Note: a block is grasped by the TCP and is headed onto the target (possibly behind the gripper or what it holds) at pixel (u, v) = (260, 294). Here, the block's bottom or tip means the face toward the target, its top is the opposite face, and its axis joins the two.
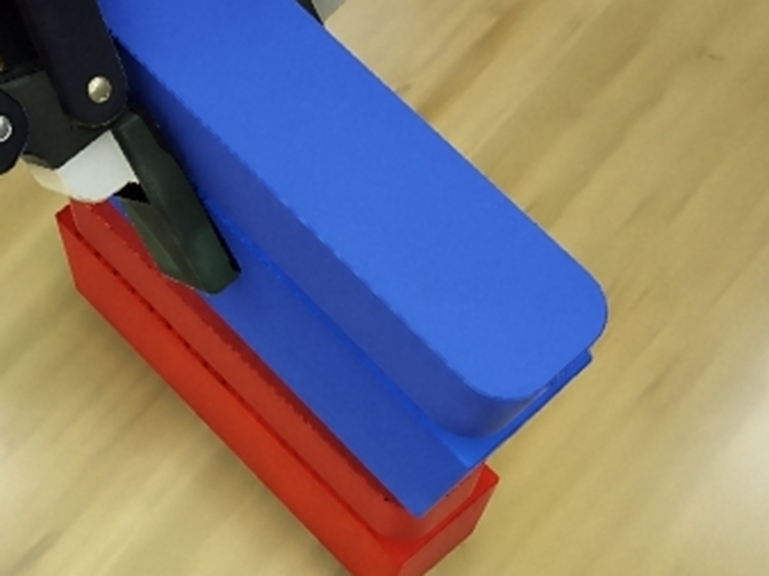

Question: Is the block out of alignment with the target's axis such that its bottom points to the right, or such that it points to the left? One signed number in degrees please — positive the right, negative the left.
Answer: -6
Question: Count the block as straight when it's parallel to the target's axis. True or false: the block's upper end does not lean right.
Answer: false
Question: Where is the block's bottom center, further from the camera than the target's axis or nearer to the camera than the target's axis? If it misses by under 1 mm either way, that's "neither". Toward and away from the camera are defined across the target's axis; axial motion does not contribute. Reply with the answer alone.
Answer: neither
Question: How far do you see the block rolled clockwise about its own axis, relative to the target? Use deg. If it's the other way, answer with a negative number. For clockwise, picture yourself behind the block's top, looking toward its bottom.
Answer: -1
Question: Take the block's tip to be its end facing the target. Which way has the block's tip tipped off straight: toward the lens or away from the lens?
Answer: Away from the lens, by 6°.
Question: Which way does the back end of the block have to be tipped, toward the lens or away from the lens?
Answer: Away from the lens
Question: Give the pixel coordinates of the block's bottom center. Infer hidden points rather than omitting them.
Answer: [259, 256]
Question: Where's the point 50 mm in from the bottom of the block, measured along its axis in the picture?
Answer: [290, 130]
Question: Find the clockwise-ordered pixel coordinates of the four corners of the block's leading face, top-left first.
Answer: [16, 105], [121, 26], [526, 422], [418, 520]
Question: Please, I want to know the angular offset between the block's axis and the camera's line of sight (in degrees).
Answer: 26°
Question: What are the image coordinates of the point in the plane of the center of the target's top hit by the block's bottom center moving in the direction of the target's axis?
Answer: [260, 294]
